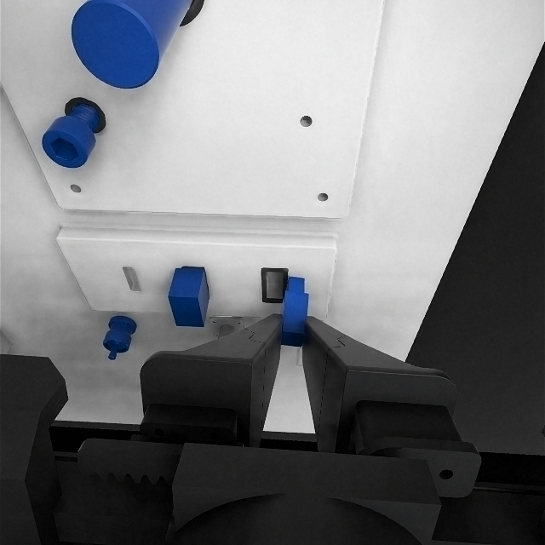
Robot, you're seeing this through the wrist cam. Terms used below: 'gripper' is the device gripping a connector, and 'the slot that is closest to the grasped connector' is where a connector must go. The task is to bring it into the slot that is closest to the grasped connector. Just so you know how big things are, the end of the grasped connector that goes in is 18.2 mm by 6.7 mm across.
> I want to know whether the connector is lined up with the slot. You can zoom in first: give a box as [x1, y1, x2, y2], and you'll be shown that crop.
[230, 250, 340, 360]
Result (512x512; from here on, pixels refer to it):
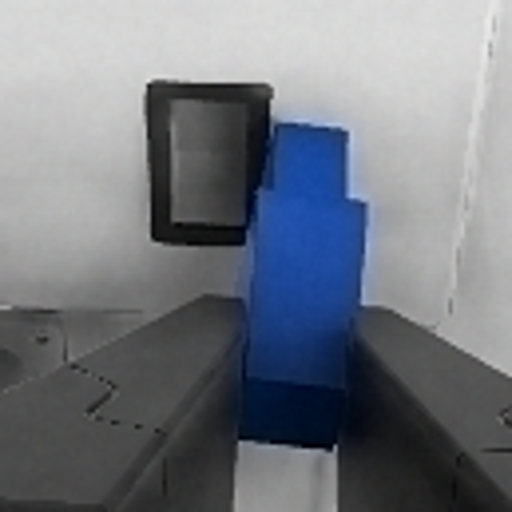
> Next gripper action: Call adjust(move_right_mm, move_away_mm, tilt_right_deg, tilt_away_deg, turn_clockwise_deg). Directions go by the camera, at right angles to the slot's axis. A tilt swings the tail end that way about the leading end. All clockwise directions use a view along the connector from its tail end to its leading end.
adjust(-8.4, 0.4, 0, 1, -7)
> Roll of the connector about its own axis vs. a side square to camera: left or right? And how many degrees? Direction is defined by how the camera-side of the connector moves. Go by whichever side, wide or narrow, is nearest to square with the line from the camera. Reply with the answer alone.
8 deg right
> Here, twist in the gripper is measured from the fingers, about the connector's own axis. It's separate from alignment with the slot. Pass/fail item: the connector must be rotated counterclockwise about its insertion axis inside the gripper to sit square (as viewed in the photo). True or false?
True
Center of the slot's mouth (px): (208, 168)
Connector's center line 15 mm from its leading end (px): (292, 315)
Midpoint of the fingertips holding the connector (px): (303, 338)
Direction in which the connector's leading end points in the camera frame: [0.05, -0.73, 0.68]
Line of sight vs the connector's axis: 49 deg
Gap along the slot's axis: 2.3 mm
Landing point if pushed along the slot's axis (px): (296, 169)
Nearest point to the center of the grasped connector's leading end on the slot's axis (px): (206, 187)
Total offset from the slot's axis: 8.4 mm
